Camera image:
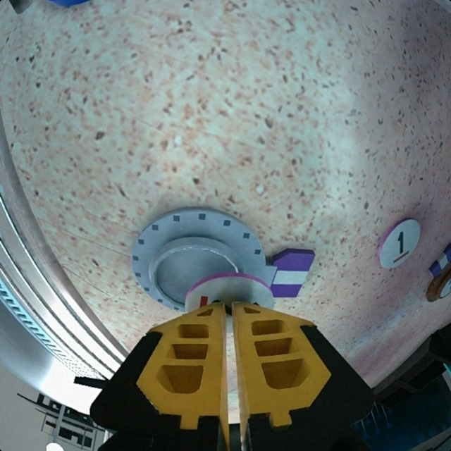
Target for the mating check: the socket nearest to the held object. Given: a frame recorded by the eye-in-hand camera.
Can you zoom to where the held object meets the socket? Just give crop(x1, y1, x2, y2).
crop(130, 180, 350, 400)
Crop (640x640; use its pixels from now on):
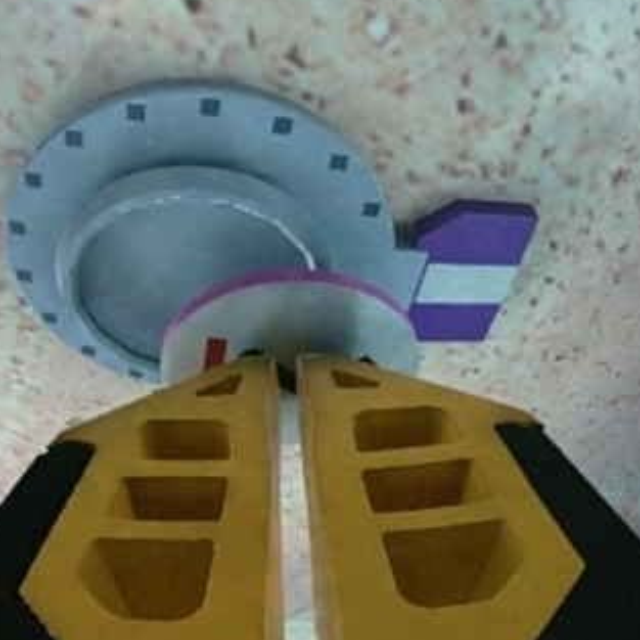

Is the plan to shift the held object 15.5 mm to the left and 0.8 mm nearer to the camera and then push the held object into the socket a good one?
Yes. It's already straight, so go ahead.

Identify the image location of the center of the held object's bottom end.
(289, 360)

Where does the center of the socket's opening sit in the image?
(194, 299)

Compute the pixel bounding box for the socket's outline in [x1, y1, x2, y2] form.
[73, 201, 318, 375]

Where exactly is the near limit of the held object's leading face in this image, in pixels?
(296, 266)

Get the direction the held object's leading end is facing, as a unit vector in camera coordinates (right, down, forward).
[-0.04, -0.49, 0.87]

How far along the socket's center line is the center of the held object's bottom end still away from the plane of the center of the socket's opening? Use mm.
13.1 mm

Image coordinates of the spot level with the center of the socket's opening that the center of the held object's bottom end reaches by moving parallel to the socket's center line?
(284, 303)
